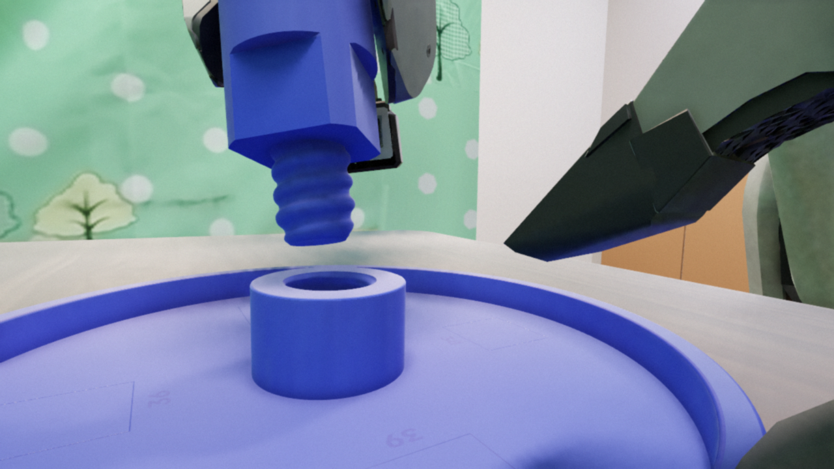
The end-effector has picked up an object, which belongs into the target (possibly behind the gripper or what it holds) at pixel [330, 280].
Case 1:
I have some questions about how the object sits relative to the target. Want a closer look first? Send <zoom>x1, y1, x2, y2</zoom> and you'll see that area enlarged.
<zoom>60, 0, 480, 420</zoom>
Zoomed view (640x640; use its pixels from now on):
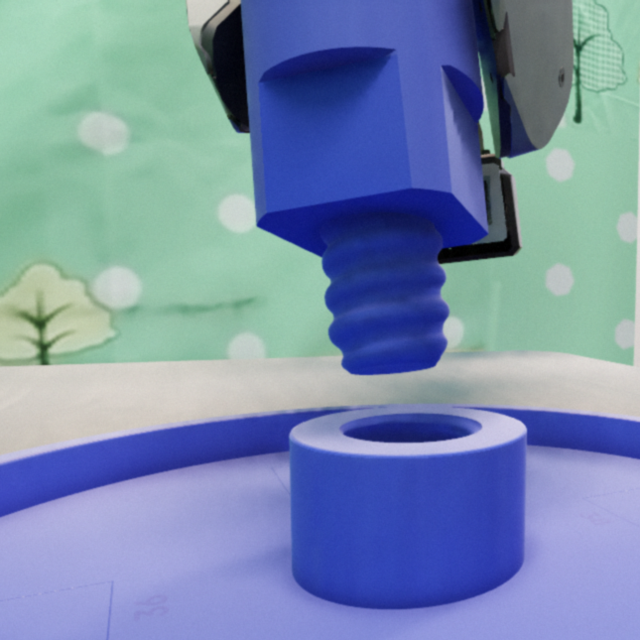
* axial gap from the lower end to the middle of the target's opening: 11.4 mm
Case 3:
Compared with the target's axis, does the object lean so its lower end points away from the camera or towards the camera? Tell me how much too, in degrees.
towards, 13°
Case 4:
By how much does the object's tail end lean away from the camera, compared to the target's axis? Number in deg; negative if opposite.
13
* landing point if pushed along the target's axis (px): [393, 430]
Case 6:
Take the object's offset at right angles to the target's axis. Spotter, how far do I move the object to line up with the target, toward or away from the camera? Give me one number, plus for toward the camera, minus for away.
-2.9 mm
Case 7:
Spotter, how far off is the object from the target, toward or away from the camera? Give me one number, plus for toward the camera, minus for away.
+2.9 mm
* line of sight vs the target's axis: 78°
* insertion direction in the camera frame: [-0.02, 0.99, 0.11]
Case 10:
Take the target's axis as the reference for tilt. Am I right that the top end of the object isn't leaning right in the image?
Yes
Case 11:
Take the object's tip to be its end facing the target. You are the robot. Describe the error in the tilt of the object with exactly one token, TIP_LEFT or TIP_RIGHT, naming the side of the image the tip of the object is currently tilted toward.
TIP_RIGHT
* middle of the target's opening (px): [412, 427]
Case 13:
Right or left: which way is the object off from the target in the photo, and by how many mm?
Left, 3.6 mm
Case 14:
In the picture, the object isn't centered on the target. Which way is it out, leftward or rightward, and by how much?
Leftward, 3.6 mm
